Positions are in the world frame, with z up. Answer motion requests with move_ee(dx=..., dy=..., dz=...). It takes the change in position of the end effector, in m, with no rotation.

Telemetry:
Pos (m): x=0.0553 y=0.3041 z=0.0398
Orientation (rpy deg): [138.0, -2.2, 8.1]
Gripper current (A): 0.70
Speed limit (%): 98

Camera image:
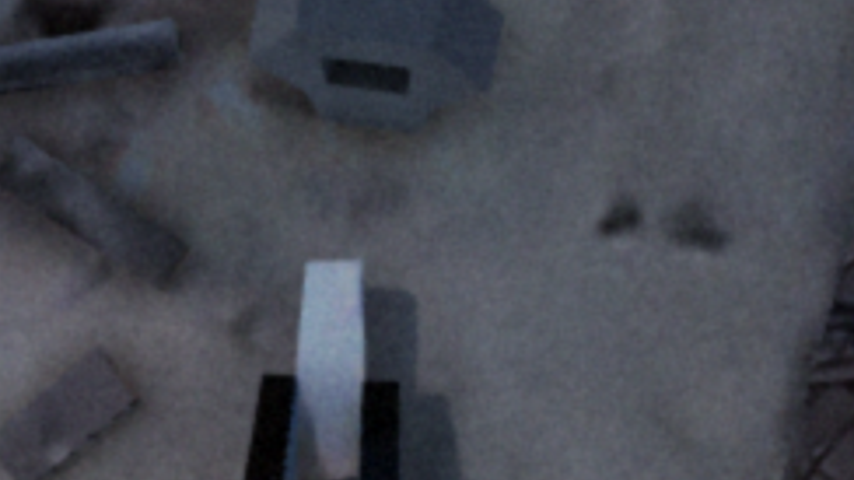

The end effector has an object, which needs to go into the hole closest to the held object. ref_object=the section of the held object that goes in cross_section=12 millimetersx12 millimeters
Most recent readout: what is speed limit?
98%

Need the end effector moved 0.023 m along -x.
move_ee(dx=-0.0230, dy=0.0000, dz=0.0000)
